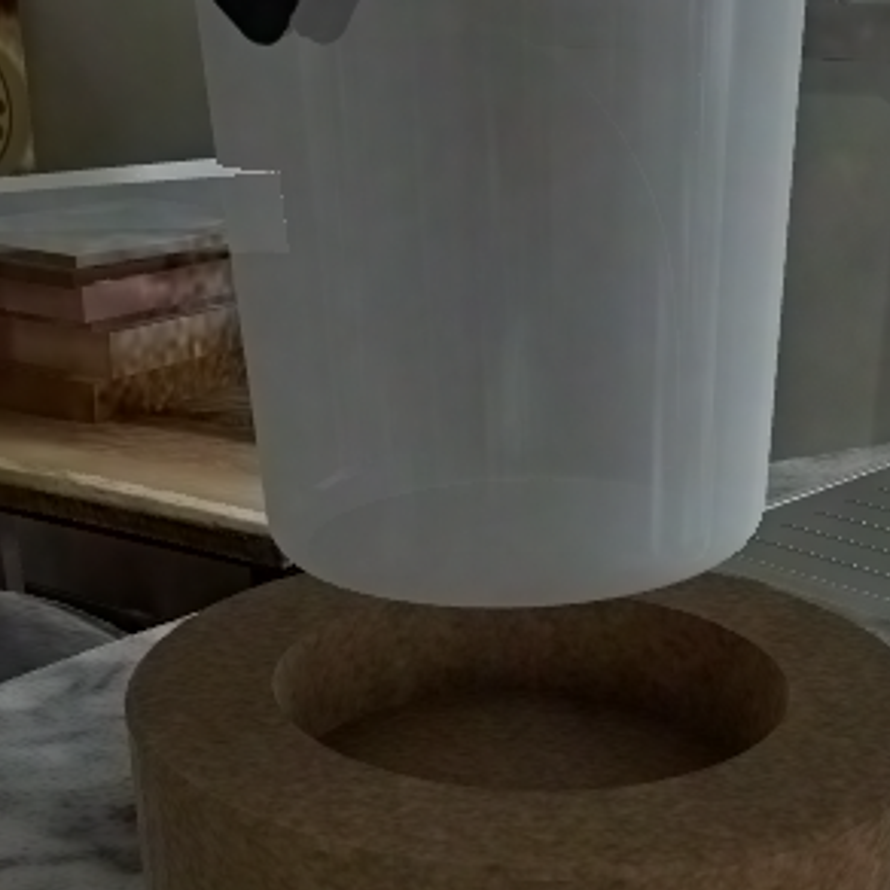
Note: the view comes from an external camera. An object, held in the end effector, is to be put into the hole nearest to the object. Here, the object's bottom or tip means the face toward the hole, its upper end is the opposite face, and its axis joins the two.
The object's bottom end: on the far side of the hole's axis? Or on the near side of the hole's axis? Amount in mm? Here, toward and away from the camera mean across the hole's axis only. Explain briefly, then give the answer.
Bottom at [515, 536], hole at [531, 676]
Gap along the axis ≈ 14.7 mm
Pushed straight in, it lands at [510, 687]
Its miss has a component of 11.7 px to the near side
Scale that way ≈ 4.01 px/mm
Offset = 11.7 / 4.01 = 2.9 mm
Answer: Near side, 2.9 mm
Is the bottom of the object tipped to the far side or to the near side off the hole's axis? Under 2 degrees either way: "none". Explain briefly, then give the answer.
Bottom at [515, 536]
30 mm back along its center line: [508, 167]
If it were straight, that would be at [528, 168]
The difference has a component of 0.6 px to the far side
At about 1.42 px/mm, that's 0.6 / 1.42 = 0.4 mm
Its upper end leans asin(0.4 / 30) = 1° that way, so its bottom points to the near side
Answer: none
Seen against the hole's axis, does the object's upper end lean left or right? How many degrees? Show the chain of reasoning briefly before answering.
Bottom at [515, 536]
30 mm back along its center line: [508, 167]
If it were straight, that would be at [528, 168]
The difference has a component of 19.9 px left
At about 12.38 px/mm, that's 19.9 / 12.38 = 1.6 mm
Its upper end leans asin(1.6 / 30) = 3° that way, so its bottom points right
Answer: Left, 3 degrees
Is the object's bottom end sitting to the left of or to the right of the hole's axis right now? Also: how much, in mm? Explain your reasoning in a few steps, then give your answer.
Bottom at [515, 536], hole at [531, 676]
Gap along the axis ≈ 14.7 mm
Pushed straight in, it lands at [510, 687]
Its miss has a component of 20.3 px left
Scale that way ≈ 10.29 px/mm
Offset = 20.3 / 10.29 = 2.0 mm
Answer: Left, 2.0 mm
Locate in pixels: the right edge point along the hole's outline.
[791, 684]
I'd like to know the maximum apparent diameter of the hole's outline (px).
516 px
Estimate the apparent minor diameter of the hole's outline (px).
202 px
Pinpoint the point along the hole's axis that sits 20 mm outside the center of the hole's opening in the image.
[540, 468]
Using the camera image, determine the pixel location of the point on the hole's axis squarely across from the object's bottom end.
[537, 527]
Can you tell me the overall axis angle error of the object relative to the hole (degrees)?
3 degrees
